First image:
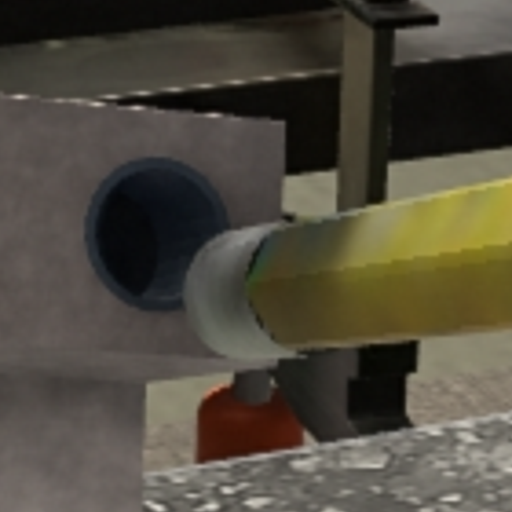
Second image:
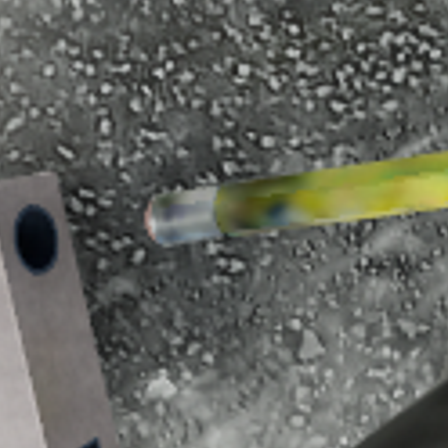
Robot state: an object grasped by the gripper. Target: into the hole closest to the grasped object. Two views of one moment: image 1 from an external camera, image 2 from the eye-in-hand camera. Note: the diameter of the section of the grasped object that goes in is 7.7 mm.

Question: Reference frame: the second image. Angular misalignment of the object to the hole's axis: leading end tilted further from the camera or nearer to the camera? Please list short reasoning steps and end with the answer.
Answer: If it were straight, the object would be seen about 58° from end-on
It's seen about 60° from end-on
Its rear end leans 60 - 58 = 2° further from the camera, so its leading end points nearer to the camera
So: nearer

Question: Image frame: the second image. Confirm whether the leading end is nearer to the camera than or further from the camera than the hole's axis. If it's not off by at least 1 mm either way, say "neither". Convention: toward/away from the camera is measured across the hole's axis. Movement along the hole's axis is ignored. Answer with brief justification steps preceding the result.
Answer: The second image: leading end at (155, 223), hole at (36, 239)
The first image: leading end at (231, 296), hole at (158, 234)
Let g be the gap along the axis, d the offset away from the second image's camera, and s the offset downward in the second image
s ≈ 0.5 mm
In the second image it looks 16.2 mm out along the axis: 0.8 g + 0.6 d = 16.2
In the first image it looks 4.7 mm across the axis (down is positive): 0.9 d - 0.43 s = 4.7
Solving: g = 16.2 mm, d = 5.5 mm
So: further

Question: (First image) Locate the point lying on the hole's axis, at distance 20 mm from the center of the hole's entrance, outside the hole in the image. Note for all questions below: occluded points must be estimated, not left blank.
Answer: (279, 202)

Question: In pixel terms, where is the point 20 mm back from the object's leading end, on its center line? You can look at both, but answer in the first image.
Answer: (364, 277)

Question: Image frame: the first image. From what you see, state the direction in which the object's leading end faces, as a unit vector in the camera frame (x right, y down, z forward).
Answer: [-0.24, 0.10, 0.97]

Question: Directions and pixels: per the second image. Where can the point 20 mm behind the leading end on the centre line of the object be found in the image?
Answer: (282, 205)

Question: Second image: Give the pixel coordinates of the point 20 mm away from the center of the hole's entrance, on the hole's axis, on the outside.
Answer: (158, 219)

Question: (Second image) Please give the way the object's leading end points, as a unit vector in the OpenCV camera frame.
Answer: [-0.95, 0.15, 0.26]

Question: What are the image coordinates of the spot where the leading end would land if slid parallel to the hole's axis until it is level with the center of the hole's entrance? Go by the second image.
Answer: (60, 239)

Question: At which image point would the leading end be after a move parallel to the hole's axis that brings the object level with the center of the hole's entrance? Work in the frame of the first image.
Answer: (137, 315)

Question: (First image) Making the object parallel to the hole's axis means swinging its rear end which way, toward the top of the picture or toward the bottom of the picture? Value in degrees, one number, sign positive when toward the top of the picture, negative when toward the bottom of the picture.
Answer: 1
